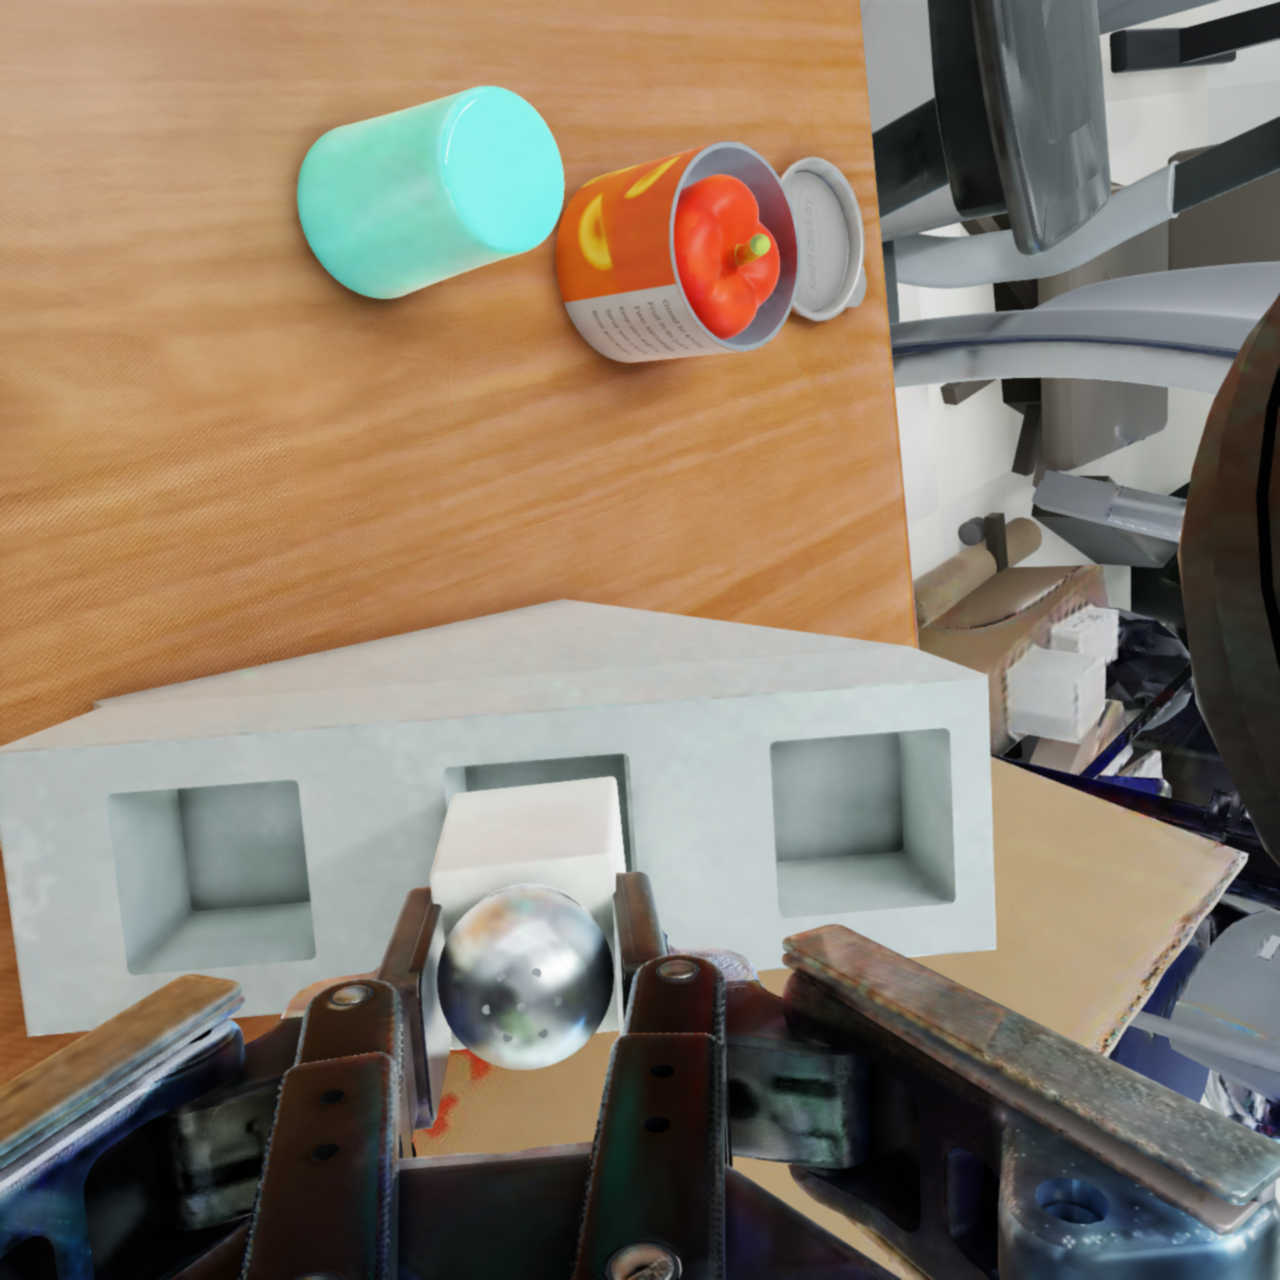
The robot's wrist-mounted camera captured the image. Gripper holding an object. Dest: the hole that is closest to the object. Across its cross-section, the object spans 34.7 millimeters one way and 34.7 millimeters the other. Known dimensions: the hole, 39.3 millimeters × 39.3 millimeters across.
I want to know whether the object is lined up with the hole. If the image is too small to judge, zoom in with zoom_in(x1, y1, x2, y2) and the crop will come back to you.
zoom_in(290, 650, 800, 1160)
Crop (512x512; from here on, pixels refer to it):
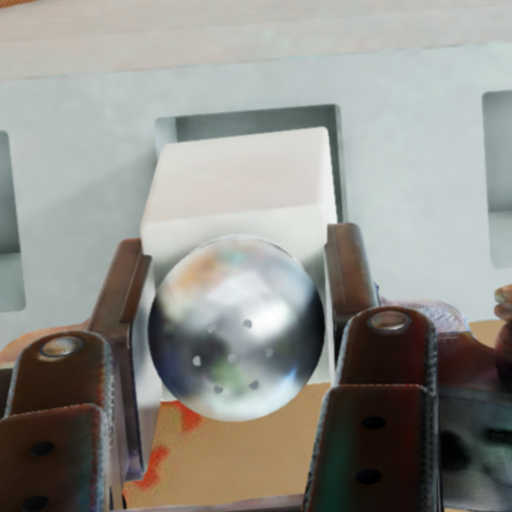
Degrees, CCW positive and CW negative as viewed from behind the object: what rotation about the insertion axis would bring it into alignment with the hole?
-2°
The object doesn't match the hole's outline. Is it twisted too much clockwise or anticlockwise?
anticlockwise
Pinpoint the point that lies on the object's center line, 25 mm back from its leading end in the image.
(248, 249)
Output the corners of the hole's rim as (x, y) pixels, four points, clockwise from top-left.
(153, 118), (340, 103), (352, 281), (169, 297)
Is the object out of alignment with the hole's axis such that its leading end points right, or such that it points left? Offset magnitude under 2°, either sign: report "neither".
neither
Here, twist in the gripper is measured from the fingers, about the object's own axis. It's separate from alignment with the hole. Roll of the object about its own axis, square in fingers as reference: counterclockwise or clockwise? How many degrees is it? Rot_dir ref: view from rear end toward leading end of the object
2° counterclockwise
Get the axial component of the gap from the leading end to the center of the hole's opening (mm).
3.5
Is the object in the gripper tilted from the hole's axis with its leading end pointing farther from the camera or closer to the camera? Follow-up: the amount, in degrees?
4° farther
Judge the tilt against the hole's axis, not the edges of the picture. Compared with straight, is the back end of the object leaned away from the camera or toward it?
Toward the camera
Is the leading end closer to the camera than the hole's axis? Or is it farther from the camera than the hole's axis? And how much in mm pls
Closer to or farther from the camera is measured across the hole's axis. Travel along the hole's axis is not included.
2.3 mm farther
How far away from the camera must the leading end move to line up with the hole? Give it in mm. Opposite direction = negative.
-2.3
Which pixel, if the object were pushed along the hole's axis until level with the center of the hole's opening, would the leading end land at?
(253, 211)
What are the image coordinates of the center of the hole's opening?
(254, 201)
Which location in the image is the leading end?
(253, 216)
